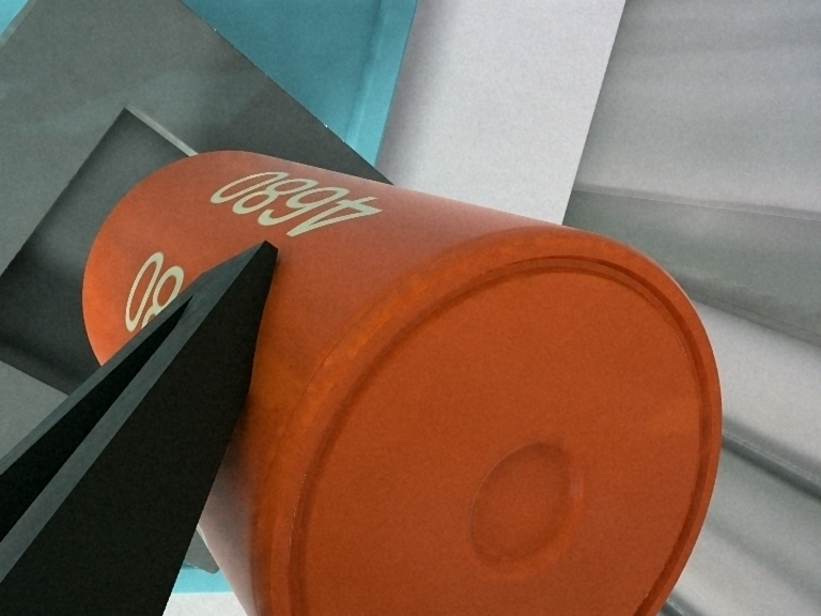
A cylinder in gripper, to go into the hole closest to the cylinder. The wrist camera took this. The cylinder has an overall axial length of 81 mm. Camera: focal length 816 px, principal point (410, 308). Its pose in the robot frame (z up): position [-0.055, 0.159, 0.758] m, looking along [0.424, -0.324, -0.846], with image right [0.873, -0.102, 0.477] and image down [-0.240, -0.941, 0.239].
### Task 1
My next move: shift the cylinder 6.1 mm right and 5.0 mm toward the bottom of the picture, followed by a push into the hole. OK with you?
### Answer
Not yet. That move goes the wrong way. Move the cylinder 6.1 mm left and 5.0 mm toward the bottom of the picture. Then guide it straight in.
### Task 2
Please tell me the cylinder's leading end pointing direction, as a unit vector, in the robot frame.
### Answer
[-0.02, 0.00, -1.00]
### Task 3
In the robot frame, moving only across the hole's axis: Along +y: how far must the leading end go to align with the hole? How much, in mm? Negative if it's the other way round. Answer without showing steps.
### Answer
-4.2
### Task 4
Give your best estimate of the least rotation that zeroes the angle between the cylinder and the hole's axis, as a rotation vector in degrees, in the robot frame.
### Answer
[0, -1, 0]
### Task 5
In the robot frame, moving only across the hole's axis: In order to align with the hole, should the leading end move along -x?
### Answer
Yes
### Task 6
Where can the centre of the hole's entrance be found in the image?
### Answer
(163, 293)
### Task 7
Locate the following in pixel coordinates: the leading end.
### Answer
(231, 292)
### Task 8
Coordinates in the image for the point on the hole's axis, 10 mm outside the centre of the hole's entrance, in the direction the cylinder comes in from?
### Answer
(175, 305)
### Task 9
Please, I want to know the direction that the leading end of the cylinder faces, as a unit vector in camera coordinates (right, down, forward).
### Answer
[-0.49, -0.24, 0.84]
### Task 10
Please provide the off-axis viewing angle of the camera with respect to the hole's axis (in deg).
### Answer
18
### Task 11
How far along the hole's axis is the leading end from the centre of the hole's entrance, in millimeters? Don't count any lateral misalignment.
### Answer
24.4 mm
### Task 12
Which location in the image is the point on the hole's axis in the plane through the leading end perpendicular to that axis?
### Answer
(196, 326)
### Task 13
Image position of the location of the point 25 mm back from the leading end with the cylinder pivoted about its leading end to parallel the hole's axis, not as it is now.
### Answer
(283, 332)
